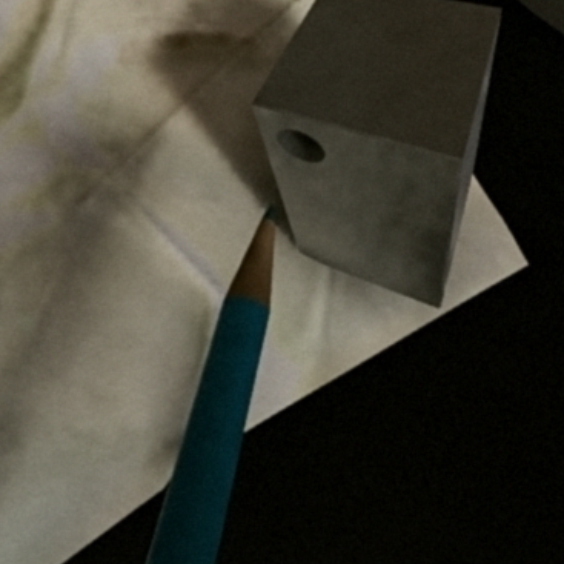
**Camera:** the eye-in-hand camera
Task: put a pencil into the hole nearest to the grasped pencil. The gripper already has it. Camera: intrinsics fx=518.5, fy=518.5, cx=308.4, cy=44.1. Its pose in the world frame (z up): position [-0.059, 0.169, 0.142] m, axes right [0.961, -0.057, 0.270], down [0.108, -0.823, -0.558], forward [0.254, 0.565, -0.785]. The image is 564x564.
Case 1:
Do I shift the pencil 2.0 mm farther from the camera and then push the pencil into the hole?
No. That move goes the wrong way. Swing the pencil's back end 11 deg left and 11 deg farther from the camera, pivoting on its leading end. Shift the pencil 2.0 mm closer to the camera. Then slide it straight in.

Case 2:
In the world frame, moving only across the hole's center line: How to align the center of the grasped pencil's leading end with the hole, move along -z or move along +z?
+z

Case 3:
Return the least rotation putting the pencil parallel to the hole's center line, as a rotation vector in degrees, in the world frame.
[10, -5, -10]

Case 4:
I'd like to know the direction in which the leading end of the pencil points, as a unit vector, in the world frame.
[0.29, 0.94, -0.20]
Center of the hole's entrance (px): (300, 146)
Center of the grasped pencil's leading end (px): (275, 193)
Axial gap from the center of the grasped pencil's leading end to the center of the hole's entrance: 9.3 mm
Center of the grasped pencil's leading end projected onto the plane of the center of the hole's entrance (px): (297, 150)
